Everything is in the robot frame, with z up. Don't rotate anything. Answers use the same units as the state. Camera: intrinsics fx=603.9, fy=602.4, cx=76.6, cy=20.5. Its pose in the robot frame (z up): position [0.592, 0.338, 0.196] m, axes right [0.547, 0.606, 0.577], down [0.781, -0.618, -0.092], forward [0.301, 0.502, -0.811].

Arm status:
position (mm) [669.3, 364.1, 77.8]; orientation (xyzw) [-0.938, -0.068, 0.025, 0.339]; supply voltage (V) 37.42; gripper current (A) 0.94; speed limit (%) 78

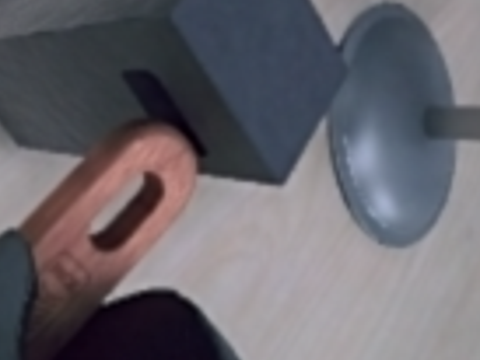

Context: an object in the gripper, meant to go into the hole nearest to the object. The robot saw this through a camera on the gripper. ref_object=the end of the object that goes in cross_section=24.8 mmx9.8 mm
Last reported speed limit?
78%
